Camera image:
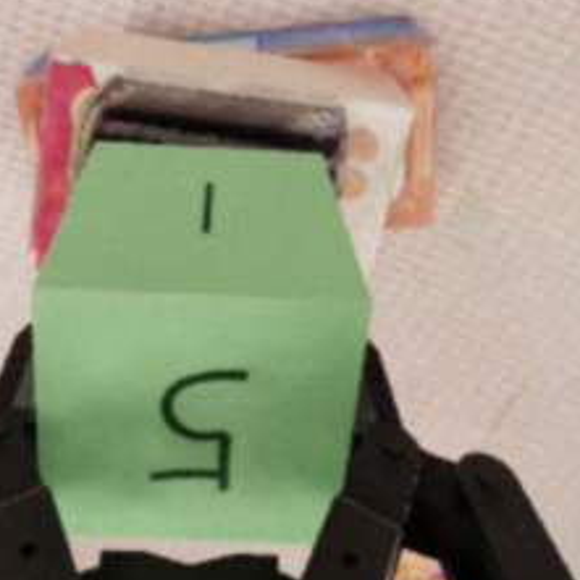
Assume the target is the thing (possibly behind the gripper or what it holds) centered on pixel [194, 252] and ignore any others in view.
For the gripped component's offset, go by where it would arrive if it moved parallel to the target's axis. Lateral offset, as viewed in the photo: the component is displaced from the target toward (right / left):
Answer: Right
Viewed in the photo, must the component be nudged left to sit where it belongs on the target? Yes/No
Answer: Yes
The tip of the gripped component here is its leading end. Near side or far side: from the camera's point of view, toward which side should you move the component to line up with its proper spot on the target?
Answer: Far side
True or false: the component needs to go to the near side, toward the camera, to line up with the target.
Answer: False
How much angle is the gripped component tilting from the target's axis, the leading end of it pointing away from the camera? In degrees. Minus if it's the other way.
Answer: -1
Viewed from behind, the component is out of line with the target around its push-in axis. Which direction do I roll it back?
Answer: Clockwise
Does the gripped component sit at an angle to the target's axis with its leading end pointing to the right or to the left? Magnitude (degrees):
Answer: Left, 3 degrees
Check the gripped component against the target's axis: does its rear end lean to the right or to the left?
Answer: Right
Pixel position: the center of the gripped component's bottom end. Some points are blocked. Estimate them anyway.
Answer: (203, 244)
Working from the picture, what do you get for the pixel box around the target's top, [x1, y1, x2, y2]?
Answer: [57, 127, 347, 364]
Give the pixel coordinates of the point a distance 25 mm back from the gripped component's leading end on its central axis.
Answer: (201, 295)
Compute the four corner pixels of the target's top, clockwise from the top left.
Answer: (70, 127), (347, 166), (307, 364), (57, 329)
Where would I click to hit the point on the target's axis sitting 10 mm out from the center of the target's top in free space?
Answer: (191, 269)
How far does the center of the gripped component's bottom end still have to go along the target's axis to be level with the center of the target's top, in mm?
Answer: 8.5 mm
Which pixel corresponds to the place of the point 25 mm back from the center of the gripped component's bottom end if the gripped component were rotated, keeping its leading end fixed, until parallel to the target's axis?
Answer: (196, 293)
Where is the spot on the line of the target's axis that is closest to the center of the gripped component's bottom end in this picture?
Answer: (192, 266)
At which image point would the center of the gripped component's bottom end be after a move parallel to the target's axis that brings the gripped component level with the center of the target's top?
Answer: (205, 230)
